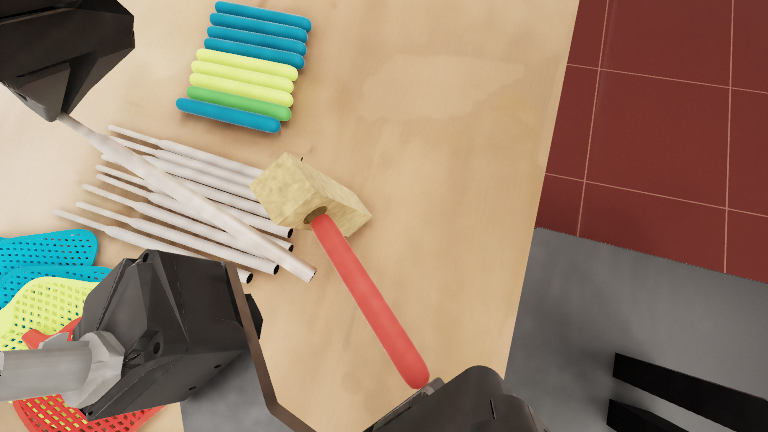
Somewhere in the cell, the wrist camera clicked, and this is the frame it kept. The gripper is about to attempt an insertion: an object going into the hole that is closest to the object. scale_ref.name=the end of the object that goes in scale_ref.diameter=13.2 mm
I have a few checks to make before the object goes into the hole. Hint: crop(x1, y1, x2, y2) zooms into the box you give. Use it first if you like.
crop(270, 190, 400, 320)
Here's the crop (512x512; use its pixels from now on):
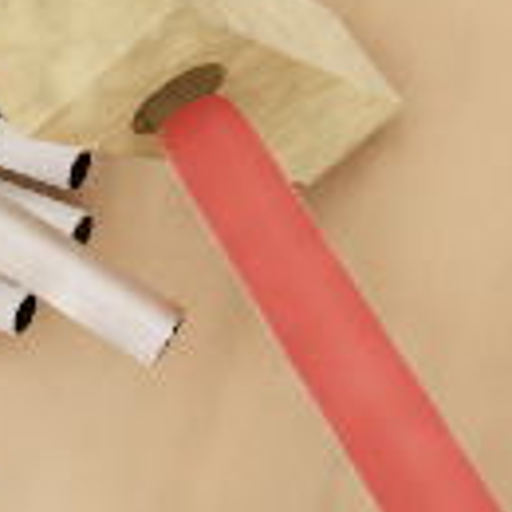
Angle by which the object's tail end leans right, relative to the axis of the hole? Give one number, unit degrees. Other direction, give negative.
-4
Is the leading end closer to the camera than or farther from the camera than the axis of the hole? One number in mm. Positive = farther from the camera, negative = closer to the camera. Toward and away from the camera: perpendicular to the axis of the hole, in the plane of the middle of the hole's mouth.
+5.6
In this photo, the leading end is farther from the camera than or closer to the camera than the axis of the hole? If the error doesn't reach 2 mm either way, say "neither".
Farther
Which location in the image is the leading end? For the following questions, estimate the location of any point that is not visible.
(193, 116)
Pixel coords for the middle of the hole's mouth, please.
(179, 99)
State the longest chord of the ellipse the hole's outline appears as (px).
112
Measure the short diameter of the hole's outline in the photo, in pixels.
40
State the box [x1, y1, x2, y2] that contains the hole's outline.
[131, 62, 226, 134]
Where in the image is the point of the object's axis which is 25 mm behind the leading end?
(281, 257)
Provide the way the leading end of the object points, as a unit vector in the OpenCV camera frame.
[-0.55, -0.79, 0.26]
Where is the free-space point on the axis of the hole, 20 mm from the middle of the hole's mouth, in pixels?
(259, 209)
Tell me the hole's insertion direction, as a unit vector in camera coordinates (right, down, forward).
[-0.60, -0.76, 0.24]
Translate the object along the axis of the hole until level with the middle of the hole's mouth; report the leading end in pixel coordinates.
(188, 109)
